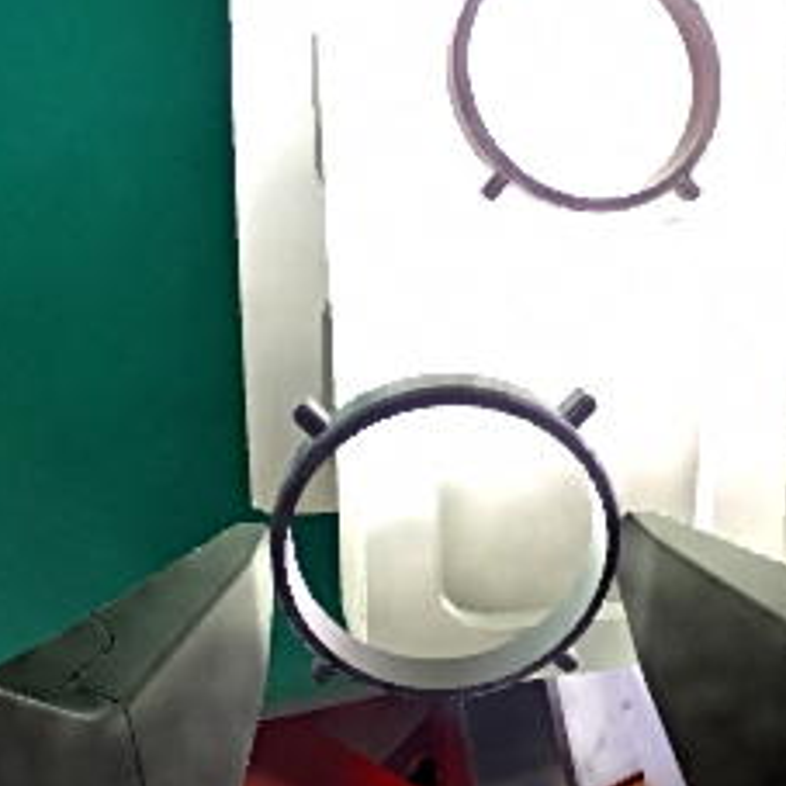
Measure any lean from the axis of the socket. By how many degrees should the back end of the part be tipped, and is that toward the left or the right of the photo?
6°, toward the right.

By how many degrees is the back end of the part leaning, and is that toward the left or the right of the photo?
6°, toward the left.

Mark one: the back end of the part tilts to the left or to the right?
left

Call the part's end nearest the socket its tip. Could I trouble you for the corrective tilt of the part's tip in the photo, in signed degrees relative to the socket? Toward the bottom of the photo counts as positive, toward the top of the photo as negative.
+7°

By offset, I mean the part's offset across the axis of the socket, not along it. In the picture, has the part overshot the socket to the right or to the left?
It has overshot to the left.
